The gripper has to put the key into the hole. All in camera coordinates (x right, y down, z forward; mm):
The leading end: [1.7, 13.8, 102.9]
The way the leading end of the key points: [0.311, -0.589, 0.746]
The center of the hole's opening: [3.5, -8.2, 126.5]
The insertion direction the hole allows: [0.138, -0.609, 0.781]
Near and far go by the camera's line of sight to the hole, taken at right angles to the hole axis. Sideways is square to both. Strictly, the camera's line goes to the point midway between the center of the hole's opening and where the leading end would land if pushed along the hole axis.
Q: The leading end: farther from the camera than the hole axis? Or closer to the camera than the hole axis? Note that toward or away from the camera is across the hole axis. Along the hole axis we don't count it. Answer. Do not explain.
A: Farther

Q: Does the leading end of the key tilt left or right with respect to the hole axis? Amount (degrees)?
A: Right, 10 degrees

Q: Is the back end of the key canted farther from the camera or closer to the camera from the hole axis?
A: Farther

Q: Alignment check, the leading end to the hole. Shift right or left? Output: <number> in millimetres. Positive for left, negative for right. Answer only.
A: 3.1
